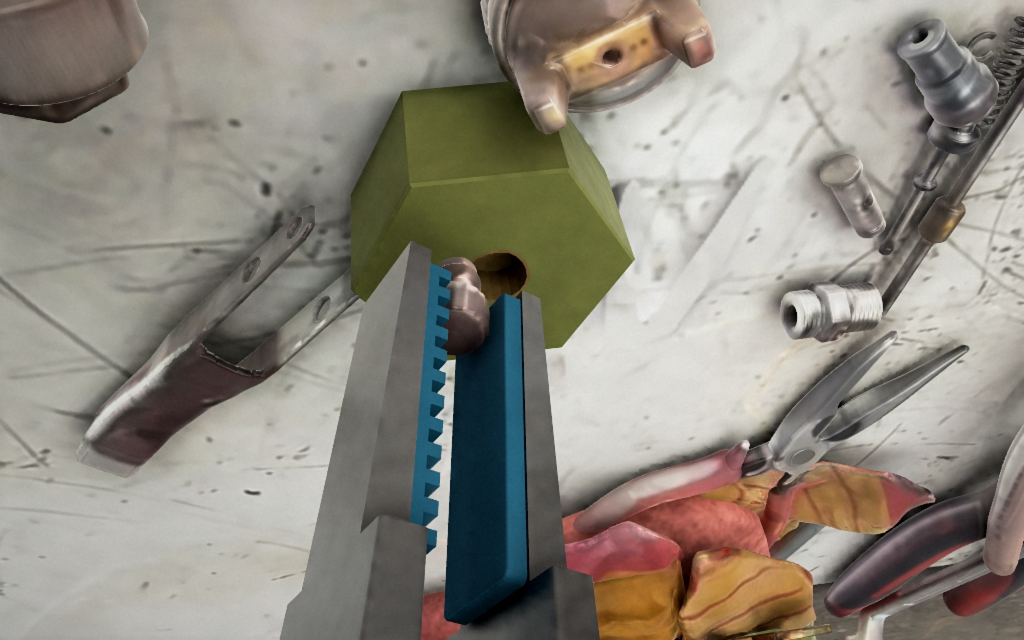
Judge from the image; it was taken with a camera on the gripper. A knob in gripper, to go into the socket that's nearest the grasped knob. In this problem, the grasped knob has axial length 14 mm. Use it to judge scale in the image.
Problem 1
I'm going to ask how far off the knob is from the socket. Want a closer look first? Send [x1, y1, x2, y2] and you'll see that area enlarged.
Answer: [280, 20, 610, 350]
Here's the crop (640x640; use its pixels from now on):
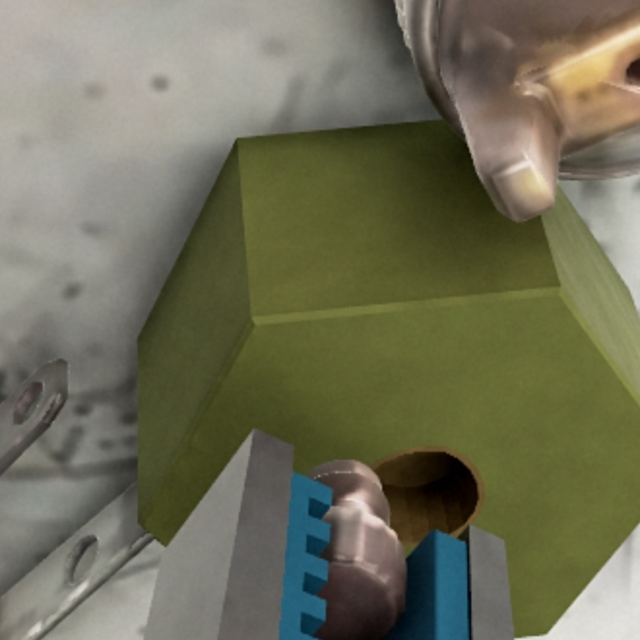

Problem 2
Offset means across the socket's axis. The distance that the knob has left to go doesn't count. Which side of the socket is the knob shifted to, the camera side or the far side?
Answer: The camera side, 17 mm.

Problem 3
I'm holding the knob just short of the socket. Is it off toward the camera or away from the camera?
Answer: It's off toward the camera.

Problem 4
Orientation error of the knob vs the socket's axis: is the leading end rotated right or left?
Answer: right

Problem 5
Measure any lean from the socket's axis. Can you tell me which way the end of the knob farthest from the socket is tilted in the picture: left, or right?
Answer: Left

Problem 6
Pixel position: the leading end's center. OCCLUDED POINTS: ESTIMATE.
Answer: (342, 488)

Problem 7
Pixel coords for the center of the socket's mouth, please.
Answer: (417, 497)

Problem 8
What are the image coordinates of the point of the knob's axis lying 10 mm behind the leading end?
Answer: (338, 573)

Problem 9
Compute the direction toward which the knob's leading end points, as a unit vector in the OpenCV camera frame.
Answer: [-0.01, -0.74, 0.67]

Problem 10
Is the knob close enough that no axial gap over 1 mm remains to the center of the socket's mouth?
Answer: no

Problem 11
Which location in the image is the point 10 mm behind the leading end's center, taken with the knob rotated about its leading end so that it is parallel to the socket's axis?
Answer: (352, 572)

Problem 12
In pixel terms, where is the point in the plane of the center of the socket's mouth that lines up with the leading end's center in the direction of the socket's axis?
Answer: (328, 378)
